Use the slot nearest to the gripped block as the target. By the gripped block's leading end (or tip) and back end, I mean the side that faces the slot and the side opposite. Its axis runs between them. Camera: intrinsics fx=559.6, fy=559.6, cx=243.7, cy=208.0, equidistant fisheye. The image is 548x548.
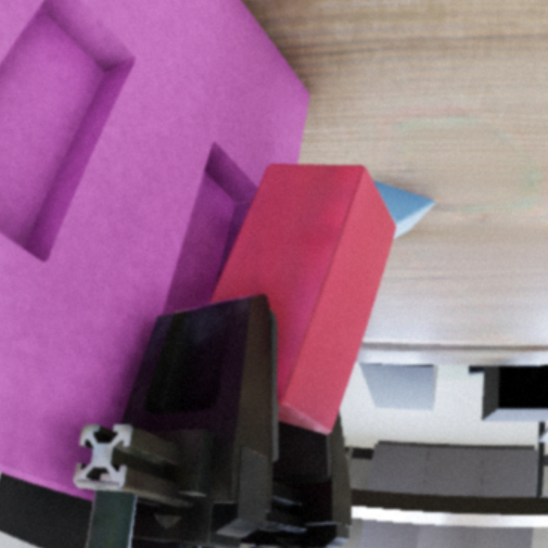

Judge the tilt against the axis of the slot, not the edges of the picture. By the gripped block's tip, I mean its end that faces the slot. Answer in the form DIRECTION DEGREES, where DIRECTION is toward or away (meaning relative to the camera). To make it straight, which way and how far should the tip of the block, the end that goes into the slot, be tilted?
toward 2

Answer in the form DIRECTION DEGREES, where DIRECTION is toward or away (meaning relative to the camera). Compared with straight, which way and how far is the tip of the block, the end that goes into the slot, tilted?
away 2

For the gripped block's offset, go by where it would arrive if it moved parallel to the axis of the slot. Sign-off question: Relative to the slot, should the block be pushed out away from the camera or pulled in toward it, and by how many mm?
Out away from the camera, 2 mm

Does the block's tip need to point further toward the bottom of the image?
Yes

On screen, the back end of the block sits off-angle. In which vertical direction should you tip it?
Up

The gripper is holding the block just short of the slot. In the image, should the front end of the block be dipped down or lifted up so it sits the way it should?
down

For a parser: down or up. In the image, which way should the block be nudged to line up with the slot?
up

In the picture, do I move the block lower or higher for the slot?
Move it higher in the picture.

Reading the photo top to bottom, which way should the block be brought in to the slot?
Toward the top
